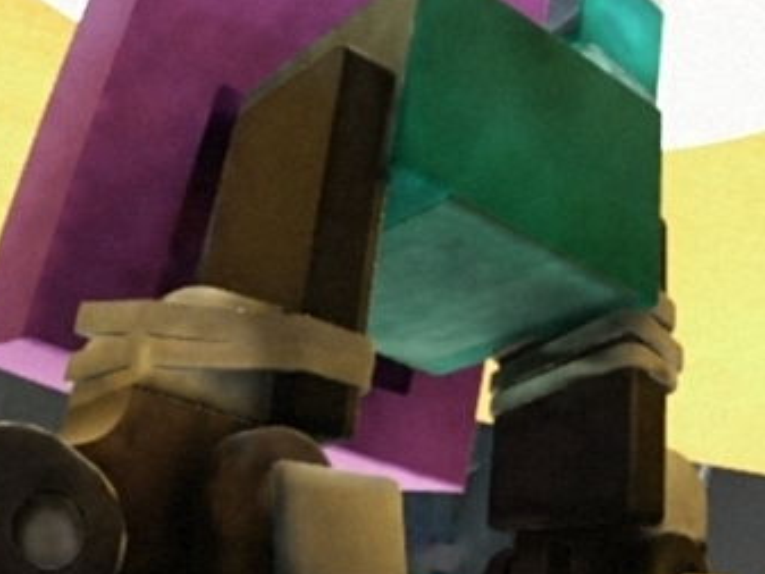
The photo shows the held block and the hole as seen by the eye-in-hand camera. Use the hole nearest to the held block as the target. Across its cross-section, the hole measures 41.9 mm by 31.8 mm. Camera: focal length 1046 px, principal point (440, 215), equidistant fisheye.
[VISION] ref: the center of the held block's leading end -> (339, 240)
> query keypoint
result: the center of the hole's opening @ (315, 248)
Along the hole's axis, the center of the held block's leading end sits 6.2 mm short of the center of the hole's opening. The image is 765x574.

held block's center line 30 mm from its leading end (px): (494, 163)
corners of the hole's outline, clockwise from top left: (218, 80), (447, 202), (408, 403), (151, 303)
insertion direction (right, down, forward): [-0.66, 0.18, 0.73]
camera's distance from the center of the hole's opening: 14.3 cm
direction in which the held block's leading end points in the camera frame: [-0.64, 0.30, 0.71]
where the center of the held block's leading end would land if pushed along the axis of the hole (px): (313, 247)
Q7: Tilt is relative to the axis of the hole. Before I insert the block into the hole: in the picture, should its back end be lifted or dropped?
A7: Dropped
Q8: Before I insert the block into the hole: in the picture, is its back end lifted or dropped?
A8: Lifted
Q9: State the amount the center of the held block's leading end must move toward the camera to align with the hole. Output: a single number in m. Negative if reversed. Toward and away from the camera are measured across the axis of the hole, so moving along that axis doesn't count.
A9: -0.0004
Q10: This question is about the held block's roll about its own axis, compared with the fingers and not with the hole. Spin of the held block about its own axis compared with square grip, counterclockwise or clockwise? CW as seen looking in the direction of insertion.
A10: clockwise
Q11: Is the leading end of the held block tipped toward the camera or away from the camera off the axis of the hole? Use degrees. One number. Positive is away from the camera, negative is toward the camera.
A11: -1.8
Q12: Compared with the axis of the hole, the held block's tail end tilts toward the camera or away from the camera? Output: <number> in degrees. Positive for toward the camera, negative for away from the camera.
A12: -1.8
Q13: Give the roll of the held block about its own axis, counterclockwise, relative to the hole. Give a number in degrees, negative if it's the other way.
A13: -1.3
